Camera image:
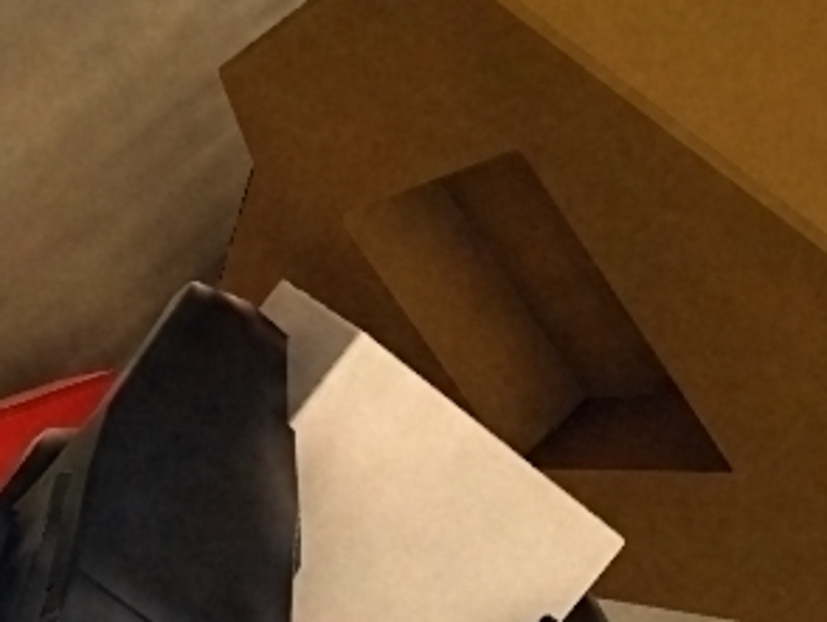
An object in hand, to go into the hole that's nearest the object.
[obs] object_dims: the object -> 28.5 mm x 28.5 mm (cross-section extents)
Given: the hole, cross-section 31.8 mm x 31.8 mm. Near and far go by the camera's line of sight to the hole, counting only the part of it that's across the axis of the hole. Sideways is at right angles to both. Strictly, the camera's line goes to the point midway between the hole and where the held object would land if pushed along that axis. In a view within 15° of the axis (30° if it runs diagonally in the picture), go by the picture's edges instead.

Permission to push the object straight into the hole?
No. Swing the object's tail end 9 deg up in the image and 23 deg toward the camera, pivoting on its leading end. Roll it 3 deg counterclockwise, as seen from its tail end. Then slide it straight in.

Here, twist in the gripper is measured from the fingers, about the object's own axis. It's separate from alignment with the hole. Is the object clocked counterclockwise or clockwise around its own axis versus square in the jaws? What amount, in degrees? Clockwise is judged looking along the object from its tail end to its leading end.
0 deg

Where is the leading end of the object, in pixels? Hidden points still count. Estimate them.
(440, 398)

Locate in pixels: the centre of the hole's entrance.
(516, 331)

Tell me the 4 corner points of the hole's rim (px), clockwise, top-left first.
(337, 215), (518, 147), (735, 472), (514, 468)

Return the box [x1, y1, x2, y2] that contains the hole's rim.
[337, 147, 735, 472]

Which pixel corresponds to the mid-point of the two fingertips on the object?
(320, 506)

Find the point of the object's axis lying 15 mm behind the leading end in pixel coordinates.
(333, 532)

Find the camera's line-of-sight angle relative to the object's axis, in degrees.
89

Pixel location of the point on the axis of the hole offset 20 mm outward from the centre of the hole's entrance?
(359, 473)

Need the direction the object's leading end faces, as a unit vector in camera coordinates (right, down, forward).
[0.61, -0.79, -0.07]

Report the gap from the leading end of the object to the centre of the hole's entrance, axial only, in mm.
9.8

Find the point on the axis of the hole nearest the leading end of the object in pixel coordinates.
(441, 399)

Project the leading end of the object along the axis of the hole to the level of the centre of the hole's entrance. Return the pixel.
(515, 330)
